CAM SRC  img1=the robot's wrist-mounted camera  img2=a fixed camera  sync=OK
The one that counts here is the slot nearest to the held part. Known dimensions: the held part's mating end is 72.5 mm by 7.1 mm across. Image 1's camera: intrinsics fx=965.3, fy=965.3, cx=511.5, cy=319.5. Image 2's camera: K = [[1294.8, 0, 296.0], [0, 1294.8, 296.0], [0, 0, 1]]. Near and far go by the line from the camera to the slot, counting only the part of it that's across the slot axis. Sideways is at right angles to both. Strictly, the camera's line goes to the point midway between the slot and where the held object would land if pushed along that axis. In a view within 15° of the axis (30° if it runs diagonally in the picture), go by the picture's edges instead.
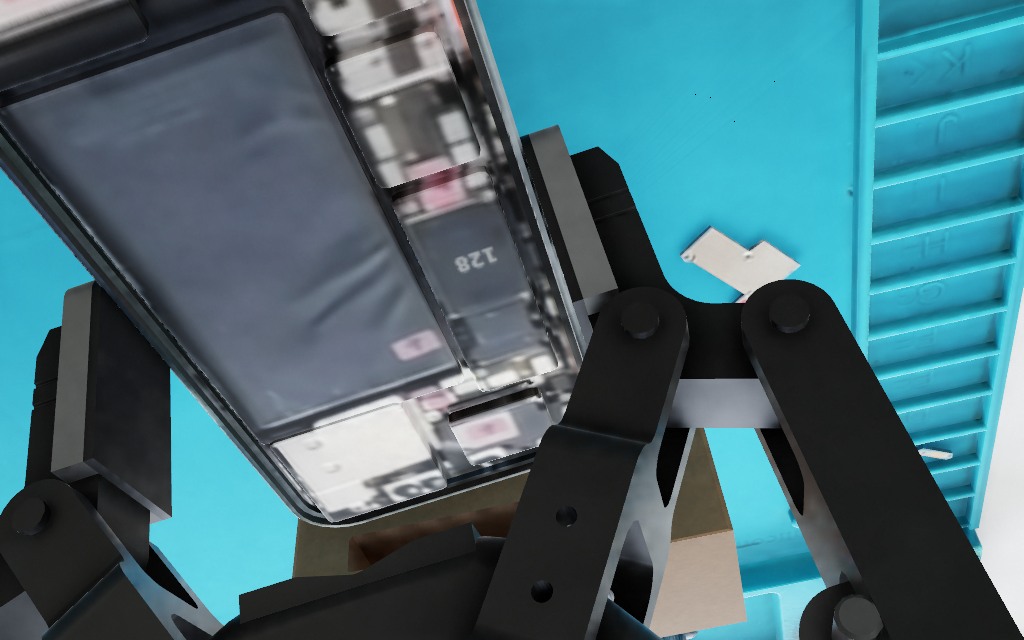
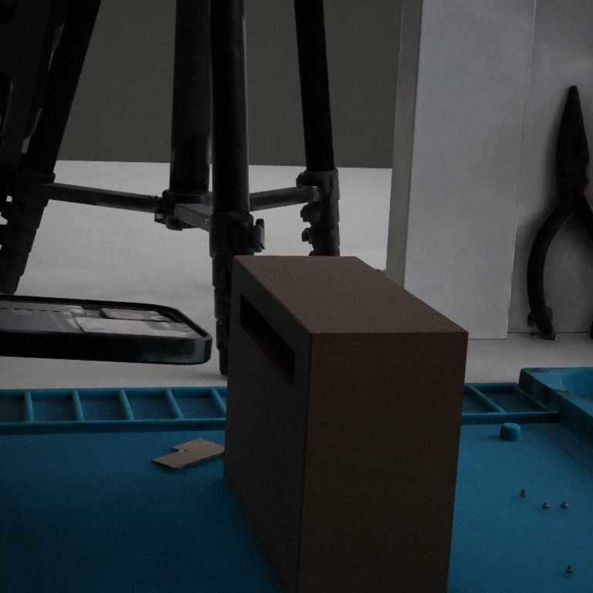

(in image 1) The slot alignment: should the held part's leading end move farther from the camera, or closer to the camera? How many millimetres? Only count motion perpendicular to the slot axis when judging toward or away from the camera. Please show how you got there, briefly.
Image 1: leading end at x=463, y=480, slot at x=495, y=524
Image 2: leading end at x=194, y=333, slot at x=264, y=336
Let g be the gap along the axis, d the offset away from image 1's camera, and s the offset to the right in image 1
s ≈ -2.5 mm
In image 1 it looks 12.0 mm out along the axis: 0.6 g + 0.8 d + 0.01 s = 12.0
In image 2 it looks 20.7 mm out along the axis: 0.98 g - 0.01 d + 0.22 s = 20.7
Solving: g = 21.7 mm, d = -1.2 mm
Final answer: Farther, 1.2 mm

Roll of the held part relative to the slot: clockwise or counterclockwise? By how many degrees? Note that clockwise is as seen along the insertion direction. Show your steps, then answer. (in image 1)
Across its leading end, its midline runs from x=341, y=518 to x=587, y=441
Matched to the slot, that would run from x=341, y=508 to x=590, y=450
So it's rolled about 5° counterclockwise
Final answer: Counterclockwise, 5°

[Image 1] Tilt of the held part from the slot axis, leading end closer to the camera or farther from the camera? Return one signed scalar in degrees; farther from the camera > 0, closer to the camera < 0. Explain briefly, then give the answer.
Leading end at x=463, y=480
50 mm back along its center line: x=386, y=344
If it were straight, that would be at x=392, y=329
The difference has a component of 10.1 px closer to the camera
At about 3.42 px/mm, that's 10.1 / 3.42 = 3.0 mm
Its tail end leans asin(3.0 / 50) = 3° that way, so its leading end points farther from the camera
Final answer: 3

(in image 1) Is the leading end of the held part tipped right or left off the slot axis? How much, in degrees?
Right, 3°
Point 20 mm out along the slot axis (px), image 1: x=473, y=476
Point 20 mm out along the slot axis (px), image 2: x=198, y=337
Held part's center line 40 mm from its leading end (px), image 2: x=56, y=325
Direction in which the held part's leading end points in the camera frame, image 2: [0.96, 0.06, 0.28]
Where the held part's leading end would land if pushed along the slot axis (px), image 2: x=266, y=332
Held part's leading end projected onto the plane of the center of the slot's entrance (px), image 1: x=487, y=532
